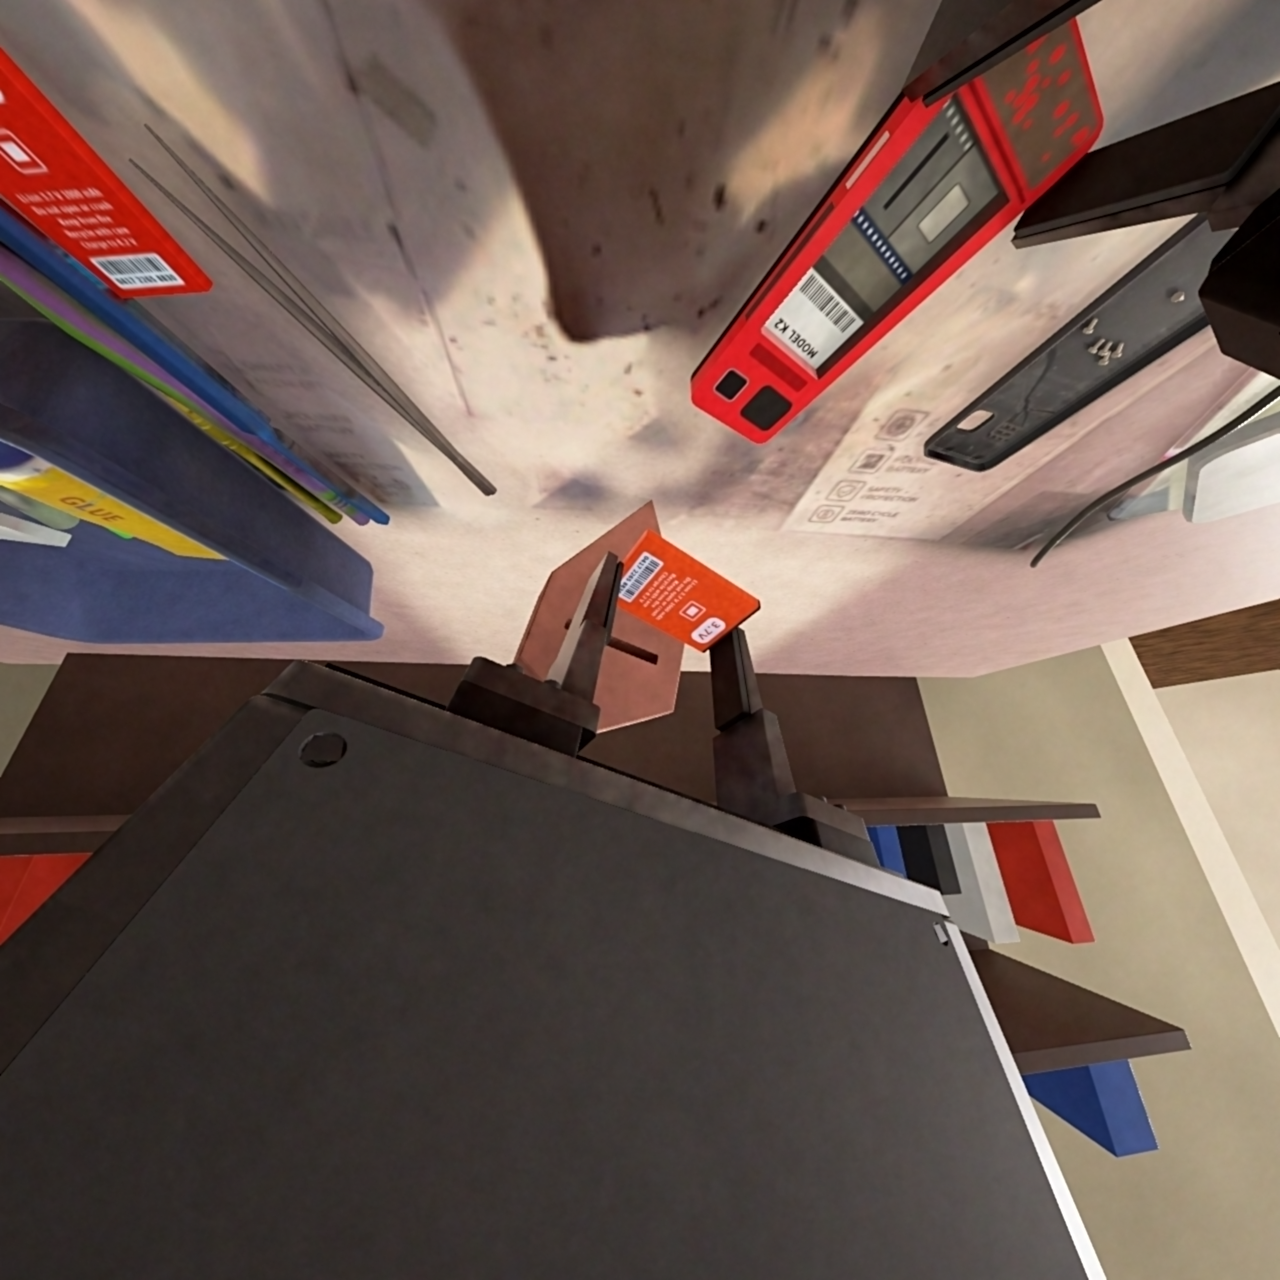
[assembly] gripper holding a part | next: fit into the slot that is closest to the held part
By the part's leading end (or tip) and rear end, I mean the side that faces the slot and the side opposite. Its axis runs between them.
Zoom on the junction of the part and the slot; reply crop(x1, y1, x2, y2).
crop(490, 530, 710, 750)
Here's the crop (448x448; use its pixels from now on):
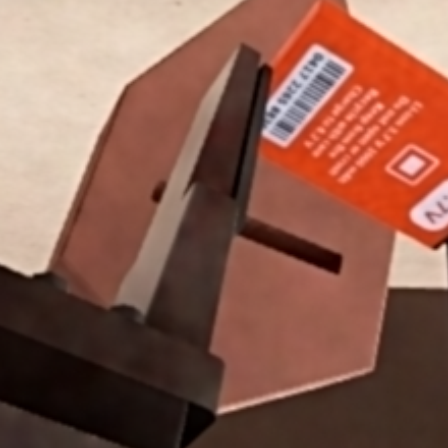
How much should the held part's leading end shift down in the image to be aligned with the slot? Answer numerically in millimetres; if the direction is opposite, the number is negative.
-4.9
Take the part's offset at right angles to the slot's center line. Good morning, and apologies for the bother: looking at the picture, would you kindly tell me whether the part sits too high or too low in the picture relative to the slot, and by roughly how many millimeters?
Too low, by 4.9 mm
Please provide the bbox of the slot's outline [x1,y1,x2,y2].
[149, 178, 343, 276]
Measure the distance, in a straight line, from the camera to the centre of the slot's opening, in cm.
19.4 cm
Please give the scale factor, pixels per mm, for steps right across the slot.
3.7
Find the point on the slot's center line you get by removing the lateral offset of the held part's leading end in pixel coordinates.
[330, 166]
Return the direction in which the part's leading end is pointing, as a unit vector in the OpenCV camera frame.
[-0.53, 0.52, 0.67]
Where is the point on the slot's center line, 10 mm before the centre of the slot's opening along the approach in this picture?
[267, 216]
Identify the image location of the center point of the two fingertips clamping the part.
[366, 157]
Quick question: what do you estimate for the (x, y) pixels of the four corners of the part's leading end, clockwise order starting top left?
[227, 119], [435, 235], [435, 254], [222, 137]
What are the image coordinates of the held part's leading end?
[335, 189]
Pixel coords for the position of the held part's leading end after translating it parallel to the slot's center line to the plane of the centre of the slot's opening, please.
[255, 248]
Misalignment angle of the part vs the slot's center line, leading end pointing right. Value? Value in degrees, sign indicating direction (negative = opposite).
-7
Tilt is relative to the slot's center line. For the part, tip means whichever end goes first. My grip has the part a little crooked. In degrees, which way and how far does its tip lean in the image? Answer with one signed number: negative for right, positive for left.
7°
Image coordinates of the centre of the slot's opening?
[251, 229]
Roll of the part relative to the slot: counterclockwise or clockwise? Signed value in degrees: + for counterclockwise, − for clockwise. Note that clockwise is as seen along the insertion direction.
-4
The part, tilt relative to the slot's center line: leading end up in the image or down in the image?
Down
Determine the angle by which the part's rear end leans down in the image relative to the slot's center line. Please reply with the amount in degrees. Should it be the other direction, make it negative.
-15
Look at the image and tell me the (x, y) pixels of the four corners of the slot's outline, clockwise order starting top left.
[157, 178], [343, 255], [339, 276], [149, 200]
